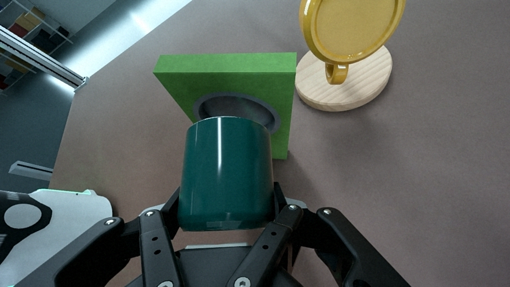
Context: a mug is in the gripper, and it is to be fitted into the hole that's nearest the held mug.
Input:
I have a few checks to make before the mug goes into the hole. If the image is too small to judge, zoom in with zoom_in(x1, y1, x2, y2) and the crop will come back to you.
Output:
zoom_in(130, 10, 400, 280)
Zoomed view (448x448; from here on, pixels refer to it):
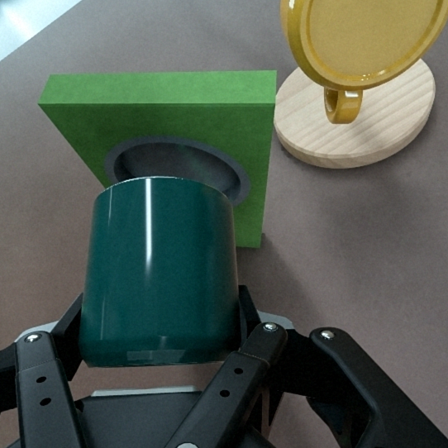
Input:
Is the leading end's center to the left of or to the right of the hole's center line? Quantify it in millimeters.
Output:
4.1 mm left
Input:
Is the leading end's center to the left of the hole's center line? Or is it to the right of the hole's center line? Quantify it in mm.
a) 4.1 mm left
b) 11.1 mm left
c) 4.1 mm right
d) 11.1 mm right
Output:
a
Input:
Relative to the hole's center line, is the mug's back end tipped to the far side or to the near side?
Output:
near side
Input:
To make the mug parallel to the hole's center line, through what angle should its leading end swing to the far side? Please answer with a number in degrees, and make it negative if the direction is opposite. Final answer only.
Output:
-3
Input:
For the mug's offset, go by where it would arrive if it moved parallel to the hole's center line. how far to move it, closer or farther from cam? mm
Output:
farther, 12.4 mm
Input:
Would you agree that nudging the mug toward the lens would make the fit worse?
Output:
Yes
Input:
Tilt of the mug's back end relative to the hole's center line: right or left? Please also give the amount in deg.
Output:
9° right
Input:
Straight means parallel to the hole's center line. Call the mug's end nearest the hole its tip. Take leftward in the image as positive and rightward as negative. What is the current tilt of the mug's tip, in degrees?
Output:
9°
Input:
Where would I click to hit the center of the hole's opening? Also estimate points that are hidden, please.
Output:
(177,183)
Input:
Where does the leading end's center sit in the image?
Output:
(164,213)
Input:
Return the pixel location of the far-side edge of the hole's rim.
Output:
(172,209)
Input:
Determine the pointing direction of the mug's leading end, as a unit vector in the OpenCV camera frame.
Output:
[-0.04, -0.90, 0.43]
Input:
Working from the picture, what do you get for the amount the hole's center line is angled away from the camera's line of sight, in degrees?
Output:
60
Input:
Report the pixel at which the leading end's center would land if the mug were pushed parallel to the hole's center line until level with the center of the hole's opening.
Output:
(172,171)
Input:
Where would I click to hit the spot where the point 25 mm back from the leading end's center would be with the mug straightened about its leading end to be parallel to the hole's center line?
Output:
(156,257)
